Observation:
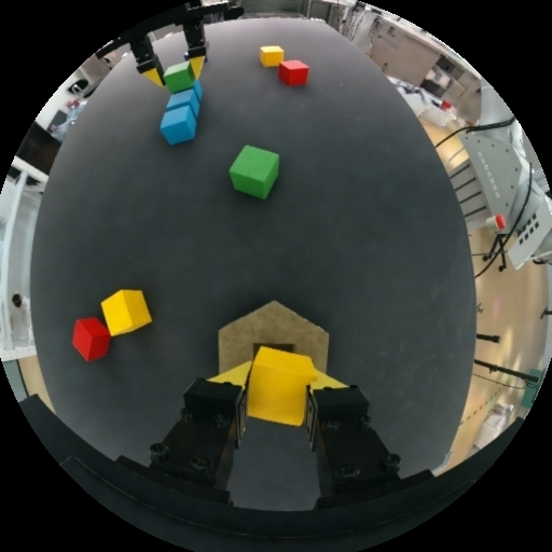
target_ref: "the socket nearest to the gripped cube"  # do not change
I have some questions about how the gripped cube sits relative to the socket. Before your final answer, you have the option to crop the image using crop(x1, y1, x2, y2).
crop(230, 320, 340, 430)
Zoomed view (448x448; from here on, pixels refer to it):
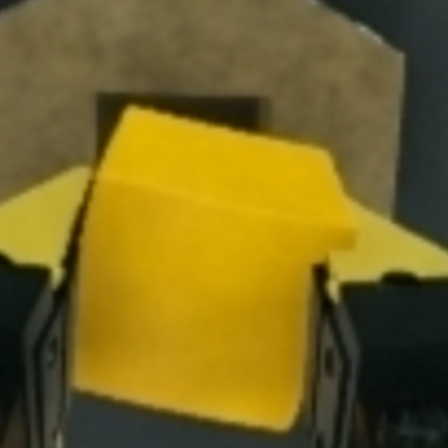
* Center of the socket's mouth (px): (176, 180)
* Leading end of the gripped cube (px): (204, 219)
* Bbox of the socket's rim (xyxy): [85, 90, 272, 259]
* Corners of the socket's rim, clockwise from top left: (87, 90), (272, 96), (262, 259), (85, 255)
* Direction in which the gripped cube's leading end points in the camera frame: [0.04, 0.10, 0.99]
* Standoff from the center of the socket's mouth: 18.7 mm
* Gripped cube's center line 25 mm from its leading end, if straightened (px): (213, 298)
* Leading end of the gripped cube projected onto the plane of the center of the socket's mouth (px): (199, 177)

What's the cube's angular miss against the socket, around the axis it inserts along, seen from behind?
11 degrees clockwise

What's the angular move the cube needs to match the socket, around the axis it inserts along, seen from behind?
11 degrees counterclockwise

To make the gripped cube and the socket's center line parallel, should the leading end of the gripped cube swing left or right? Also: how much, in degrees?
Left, 4 degrees

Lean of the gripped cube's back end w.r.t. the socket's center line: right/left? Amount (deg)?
Left, 4 degrees

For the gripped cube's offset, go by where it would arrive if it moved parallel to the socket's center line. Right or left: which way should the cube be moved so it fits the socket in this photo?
left

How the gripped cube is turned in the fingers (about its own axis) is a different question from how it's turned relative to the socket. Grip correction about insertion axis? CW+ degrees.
-11°

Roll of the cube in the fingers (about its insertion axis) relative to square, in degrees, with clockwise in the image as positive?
11°
